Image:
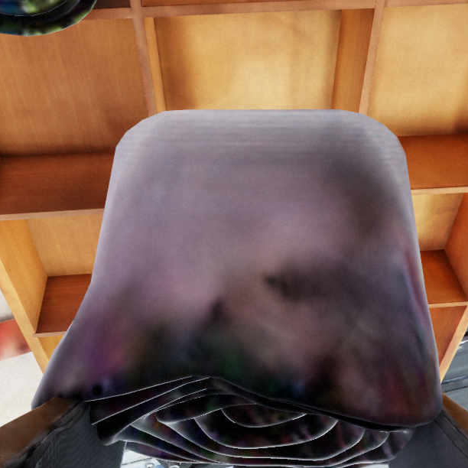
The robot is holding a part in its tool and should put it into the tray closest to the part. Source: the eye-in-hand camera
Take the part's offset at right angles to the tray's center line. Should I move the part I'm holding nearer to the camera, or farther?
I should move it farther.
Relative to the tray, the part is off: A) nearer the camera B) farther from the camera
A
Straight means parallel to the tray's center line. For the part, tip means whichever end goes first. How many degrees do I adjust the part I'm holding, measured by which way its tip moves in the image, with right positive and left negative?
-9°
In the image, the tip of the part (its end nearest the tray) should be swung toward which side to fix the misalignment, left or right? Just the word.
left
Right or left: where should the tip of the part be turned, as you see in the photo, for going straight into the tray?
left
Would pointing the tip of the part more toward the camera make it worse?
Yes
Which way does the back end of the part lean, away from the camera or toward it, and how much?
Away from the camera, 14 degrees.
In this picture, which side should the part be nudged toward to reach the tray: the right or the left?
It should be nudged toward the right.
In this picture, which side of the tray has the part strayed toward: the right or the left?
It has strayed toward the left.
